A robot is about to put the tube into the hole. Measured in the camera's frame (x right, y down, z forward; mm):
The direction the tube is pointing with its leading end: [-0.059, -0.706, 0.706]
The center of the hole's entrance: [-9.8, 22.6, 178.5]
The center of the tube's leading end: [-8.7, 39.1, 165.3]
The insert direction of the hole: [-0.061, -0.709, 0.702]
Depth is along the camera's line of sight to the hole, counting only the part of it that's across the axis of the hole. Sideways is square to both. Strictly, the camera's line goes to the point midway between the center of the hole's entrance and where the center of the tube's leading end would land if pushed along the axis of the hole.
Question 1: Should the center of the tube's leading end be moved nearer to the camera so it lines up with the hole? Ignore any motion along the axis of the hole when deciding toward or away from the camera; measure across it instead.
Yes
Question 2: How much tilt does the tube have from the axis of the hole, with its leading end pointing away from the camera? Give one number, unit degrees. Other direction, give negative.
0
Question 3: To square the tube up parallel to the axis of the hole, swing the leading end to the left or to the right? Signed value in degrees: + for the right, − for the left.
0
